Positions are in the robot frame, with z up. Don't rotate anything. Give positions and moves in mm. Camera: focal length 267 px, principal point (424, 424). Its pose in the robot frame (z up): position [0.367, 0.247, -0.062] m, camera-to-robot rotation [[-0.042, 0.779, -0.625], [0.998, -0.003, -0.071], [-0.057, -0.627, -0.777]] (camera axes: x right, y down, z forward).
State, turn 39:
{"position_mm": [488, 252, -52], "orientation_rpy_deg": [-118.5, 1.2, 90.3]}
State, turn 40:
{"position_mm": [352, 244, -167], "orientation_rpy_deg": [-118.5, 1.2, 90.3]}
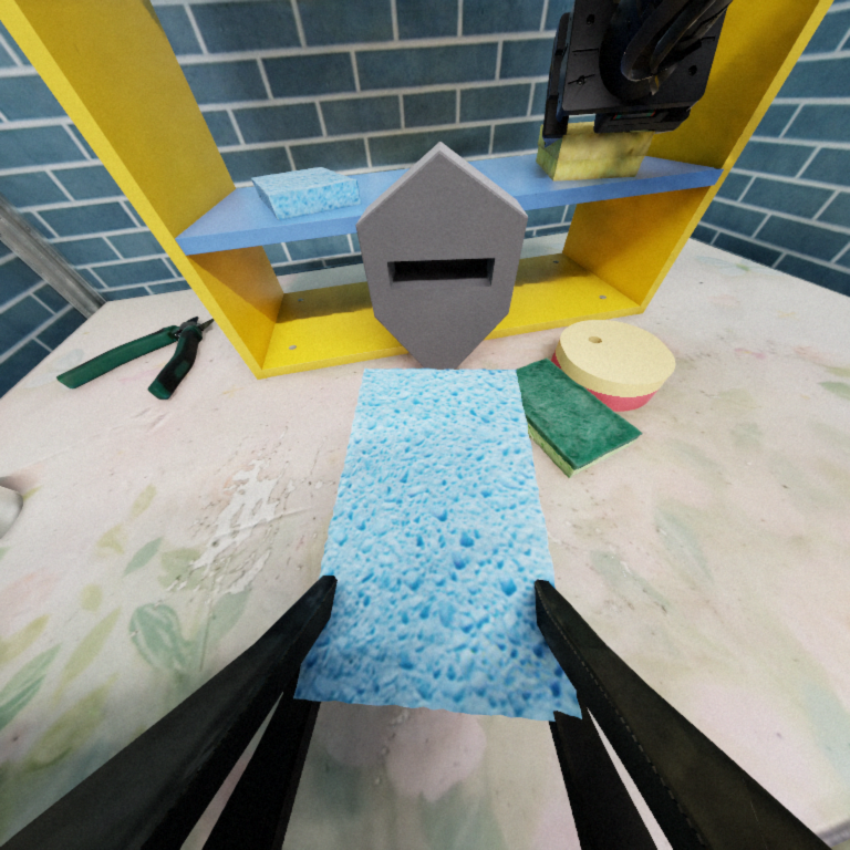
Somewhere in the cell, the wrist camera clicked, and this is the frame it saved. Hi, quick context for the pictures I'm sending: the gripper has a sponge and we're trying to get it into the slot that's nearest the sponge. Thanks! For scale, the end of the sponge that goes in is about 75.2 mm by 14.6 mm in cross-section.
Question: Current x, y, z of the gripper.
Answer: [352, 244, -167]

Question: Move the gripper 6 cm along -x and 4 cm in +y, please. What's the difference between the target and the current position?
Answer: [-60, 40, 0]
